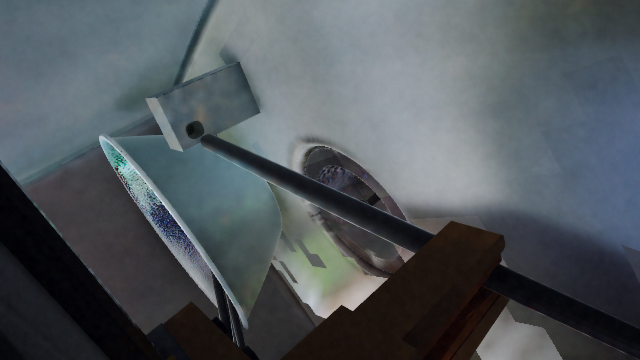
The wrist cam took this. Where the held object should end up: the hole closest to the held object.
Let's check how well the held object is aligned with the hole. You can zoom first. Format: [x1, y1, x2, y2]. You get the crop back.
[160, 90, 260, 190]
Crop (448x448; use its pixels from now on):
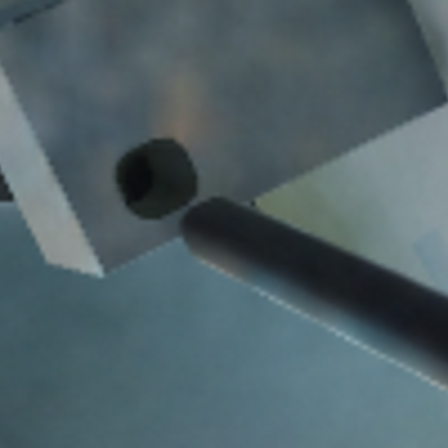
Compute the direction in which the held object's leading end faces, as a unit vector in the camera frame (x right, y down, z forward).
[-0.56, -0.24, 0.79]
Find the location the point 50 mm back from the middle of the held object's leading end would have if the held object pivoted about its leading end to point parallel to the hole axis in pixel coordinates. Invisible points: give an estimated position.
[374, 253]
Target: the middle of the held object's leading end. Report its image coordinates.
[209, 226]
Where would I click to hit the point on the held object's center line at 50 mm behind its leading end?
[373, 303]
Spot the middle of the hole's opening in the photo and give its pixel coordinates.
[157, 178]
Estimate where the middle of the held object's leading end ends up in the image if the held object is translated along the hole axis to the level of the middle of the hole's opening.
[139, 215]
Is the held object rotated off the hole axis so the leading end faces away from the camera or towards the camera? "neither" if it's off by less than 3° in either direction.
neither
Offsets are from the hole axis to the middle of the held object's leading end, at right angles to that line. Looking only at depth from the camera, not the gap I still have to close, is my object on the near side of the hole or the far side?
It's on the near side.
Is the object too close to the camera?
Yes.
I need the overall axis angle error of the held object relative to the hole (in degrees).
6°
